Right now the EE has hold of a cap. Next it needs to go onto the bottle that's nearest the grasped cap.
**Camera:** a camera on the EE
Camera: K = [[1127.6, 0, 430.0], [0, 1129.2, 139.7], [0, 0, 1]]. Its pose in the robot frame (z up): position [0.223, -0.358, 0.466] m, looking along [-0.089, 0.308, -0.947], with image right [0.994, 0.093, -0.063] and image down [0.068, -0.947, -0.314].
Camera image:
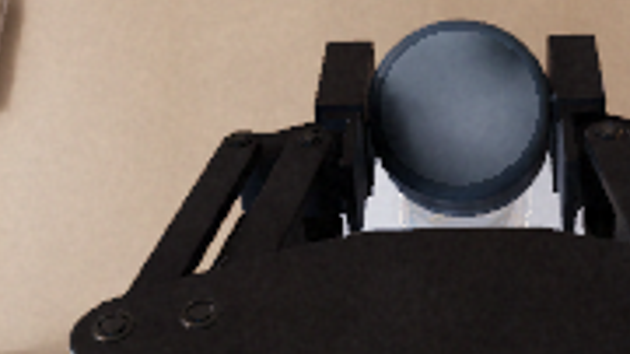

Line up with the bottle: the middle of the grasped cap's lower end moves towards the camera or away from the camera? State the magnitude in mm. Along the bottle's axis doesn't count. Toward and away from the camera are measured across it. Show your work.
Bottom at [462, 130], bottle at [459, 183]
Gap along the axis ≈ 58.0 mm
Pushed straight on, it lands at [472, 214]
Its miss has a component of 32.6 px towards the camera
Scale that way ≈ 4.31 px/mm
Offset = 32.6 / 4.31 = 7.6 mm
So: Away, 7.6 mm

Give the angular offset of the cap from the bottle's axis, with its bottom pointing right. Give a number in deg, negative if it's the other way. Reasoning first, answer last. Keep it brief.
Bottom at [462, 130]
10 mm back along its center line: [460, 117]
If it were straight, that would be at [460, 111]
The difference has a component of 0.9 px left
At about 6.03 px/mm, that's 0.9 / 6.03 = 0.1 mm
Its upper end leans asin(0.1 / 10) = 1° that way, so its bottom points right
So: 1

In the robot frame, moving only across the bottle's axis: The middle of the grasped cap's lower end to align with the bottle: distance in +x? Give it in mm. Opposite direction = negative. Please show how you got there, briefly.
Move right ≈ -1.9 mm, along [0.98, 0.20, 0.00]
Move away from the camera ≈ 7.6 mm, along [-0.20, 0.98, 0.00]
x: -1.9 × 0.98 + 7.6 × -0.2 = -3.4 mm
So: -3.4

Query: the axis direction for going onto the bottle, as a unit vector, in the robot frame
[0.00, 0.00, -1.00]

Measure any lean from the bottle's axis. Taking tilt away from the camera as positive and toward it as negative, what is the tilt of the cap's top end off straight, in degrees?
-6°

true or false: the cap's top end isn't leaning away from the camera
true

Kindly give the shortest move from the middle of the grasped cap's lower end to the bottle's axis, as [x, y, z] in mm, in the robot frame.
[-3.4, 7.0, 0.0]

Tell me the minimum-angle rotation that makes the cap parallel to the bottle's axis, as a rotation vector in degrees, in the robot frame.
[-6, 0, 0]

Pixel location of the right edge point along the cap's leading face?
[550, 119]

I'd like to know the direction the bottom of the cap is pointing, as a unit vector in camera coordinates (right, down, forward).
[0.07, 0.21, 0.98]
